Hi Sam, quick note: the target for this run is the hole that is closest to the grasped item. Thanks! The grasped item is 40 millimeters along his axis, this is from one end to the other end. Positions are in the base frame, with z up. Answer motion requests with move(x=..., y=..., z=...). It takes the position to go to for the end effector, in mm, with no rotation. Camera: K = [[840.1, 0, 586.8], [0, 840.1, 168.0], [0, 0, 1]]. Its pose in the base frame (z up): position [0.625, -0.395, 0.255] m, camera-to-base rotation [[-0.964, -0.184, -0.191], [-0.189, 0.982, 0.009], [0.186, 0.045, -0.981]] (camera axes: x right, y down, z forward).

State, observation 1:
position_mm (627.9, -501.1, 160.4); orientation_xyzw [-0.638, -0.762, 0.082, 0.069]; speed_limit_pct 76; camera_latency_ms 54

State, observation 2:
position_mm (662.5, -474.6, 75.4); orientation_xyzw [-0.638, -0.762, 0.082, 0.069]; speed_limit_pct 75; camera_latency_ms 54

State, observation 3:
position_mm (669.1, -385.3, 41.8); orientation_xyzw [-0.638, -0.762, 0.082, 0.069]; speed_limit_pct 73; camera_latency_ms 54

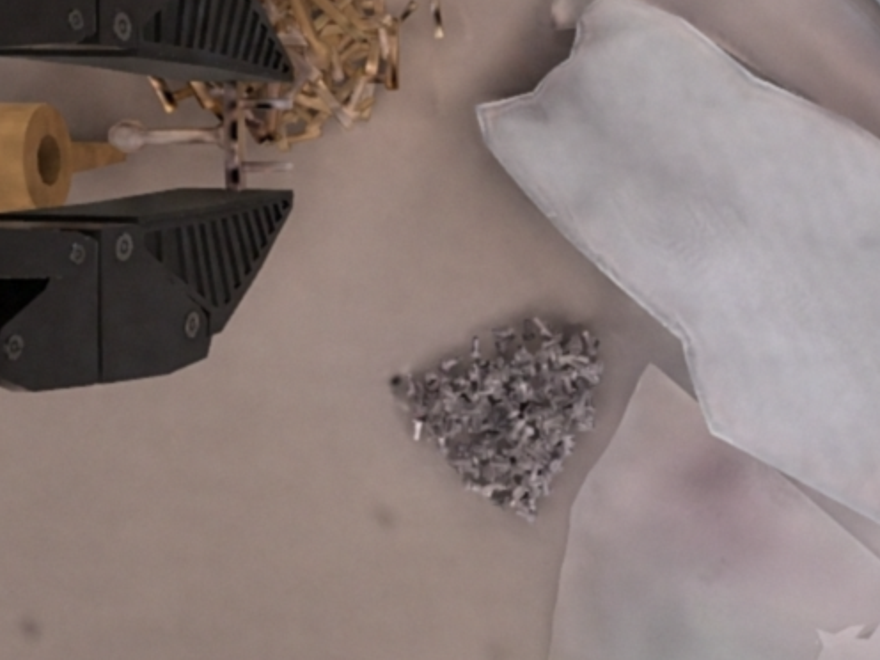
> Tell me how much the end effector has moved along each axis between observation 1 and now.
(41.2, 115.8, -118.6)
